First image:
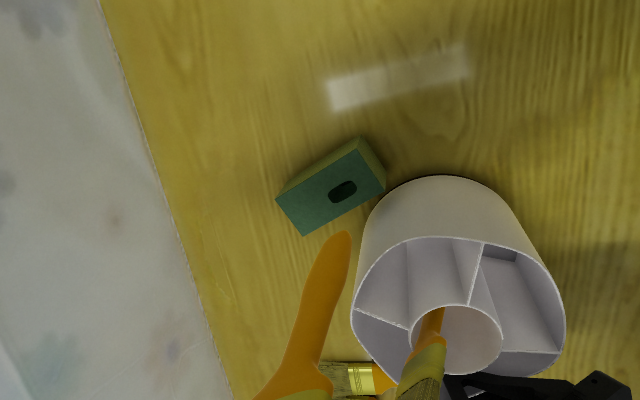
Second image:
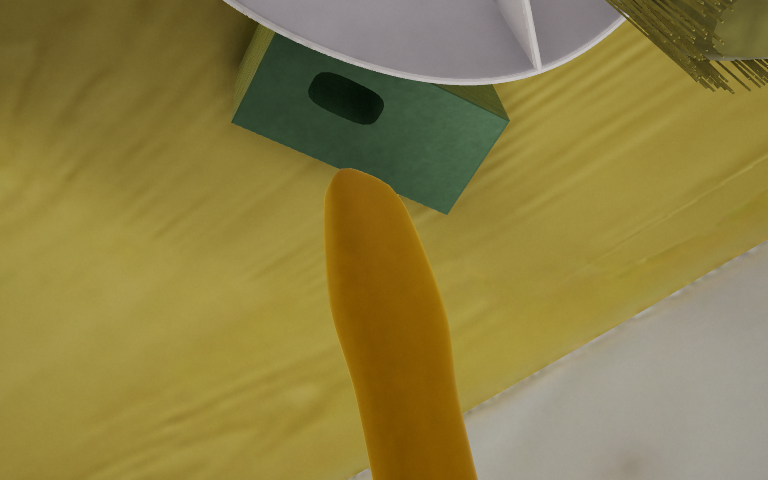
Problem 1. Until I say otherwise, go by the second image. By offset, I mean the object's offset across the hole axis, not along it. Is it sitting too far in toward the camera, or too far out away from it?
Too far in toward the camera
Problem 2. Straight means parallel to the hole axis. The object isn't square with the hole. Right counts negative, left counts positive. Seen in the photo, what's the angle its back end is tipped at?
-2°
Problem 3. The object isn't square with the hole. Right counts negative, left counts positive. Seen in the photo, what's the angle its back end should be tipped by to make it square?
2°
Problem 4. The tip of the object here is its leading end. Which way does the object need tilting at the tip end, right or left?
Right
